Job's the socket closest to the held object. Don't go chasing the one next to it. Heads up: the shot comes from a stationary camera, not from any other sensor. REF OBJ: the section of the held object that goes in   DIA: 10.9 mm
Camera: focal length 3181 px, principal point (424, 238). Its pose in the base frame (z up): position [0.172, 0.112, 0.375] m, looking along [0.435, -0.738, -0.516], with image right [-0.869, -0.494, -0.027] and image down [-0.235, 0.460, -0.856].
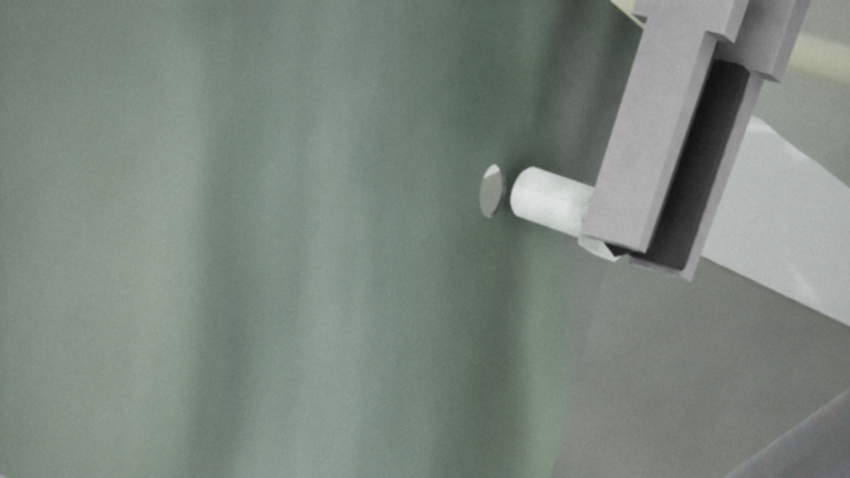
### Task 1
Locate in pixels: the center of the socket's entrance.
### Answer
(492, 190)
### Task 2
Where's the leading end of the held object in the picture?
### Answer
(523, 190)
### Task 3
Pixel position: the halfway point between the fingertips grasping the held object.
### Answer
(638, 253)
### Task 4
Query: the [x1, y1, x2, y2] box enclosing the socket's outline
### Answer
[479, 164, 505, 217]
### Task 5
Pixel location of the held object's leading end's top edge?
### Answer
(531, 165)
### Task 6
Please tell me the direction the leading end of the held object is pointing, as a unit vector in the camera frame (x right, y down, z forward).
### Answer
[-0.81, -0.30, 0.50]
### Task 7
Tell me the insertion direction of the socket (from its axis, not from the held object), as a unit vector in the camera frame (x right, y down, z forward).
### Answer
[-0.86, -0.15, 0.48]
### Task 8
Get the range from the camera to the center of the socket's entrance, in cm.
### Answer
66.6 cm
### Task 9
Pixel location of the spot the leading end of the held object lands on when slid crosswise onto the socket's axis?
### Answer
(508, 193)
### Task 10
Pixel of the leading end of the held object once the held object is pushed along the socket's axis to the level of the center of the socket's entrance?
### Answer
(508, 188)
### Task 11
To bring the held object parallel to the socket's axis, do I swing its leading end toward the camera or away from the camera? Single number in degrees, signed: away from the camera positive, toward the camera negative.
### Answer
-2
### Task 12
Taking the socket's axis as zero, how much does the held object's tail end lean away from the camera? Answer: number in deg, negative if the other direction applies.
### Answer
-2
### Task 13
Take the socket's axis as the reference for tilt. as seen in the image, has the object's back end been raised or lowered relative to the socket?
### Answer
it's been lowered.
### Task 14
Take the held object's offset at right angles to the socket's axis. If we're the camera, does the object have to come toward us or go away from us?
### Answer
toward us
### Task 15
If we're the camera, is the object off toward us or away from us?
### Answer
away from us
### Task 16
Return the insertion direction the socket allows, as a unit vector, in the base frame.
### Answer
[1.00, 0.00, -0.10]
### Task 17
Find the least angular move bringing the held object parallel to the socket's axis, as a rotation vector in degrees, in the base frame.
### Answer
[1, 7, 6]
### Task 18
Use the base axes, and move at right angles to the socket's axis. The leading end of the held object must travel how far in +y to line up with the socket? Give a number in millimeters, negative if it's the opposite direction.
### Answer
+6
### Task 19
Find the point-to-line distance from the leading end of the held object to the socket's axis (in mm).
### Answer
7 mm
